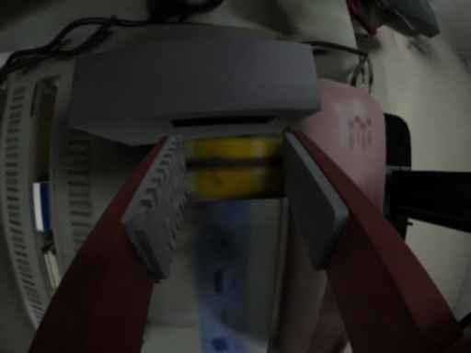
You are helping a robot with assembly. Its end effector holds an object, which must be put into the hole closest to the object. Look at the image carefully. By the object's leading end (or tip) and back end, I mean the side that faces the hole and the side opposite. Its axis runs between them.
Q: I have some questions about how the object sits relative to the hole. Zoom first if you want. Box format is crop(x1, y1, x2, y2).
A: crop(100, 80, 340, 320)
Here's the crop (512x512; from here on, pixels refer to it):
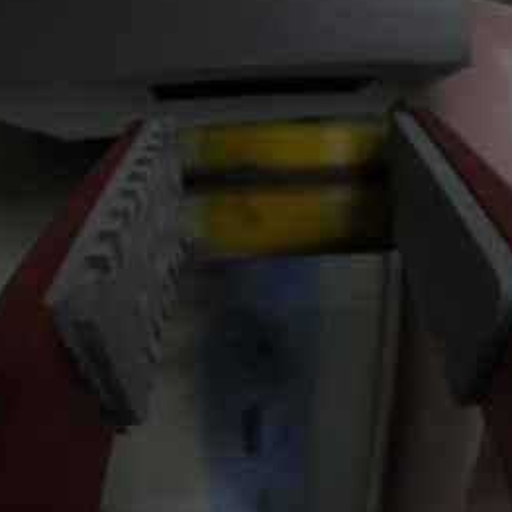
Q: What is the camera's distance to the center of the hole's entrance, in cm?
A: 8.1 cm
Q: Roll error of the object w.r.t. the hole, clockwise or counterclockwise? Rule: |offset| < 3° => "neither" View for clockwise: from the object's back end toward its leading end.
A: Counterclockwise
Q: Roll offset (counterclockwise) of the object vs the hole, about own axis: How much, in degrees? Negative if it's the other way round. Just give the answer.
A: +9
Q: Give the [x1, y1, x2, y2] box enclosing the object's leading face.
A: [175, 111, 387, 138]
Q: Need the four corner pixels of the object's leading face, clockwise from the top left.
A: (175, 127), (387, 111), (377, 124), (190, 138)
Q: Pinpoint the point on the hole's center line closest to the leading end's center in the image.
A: (262, 125)
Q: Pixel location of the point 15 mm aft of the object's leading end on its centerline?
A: (288, 211)
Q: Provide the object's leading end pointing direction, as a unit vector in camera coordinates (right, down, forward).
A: [-0.07, -1.00, 0.03]
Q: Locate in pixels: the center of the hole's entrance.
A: (260, 87)
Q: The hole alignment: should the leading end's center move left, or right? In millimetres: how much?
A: 3.3 mm left
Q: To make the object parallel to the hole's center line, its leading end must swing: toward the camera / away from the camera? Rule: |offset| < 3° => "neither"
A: Toward
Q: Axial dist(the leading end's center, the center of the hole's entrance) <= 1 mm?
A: No
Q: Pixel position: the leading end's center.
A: (281, 124)
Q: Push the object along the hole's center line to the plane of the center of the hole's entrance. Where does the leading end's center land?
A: (279, 86)
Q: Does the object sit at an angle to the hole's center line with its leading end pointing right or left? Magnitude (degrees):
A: 0°
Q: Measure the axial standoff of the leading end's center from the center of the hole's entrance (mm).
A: 6.8
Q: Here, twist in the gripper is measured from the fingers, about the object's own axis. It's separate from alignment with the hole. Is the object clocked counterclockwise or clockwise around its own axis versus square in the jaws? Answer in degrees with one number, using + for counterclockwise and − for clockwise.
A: +3
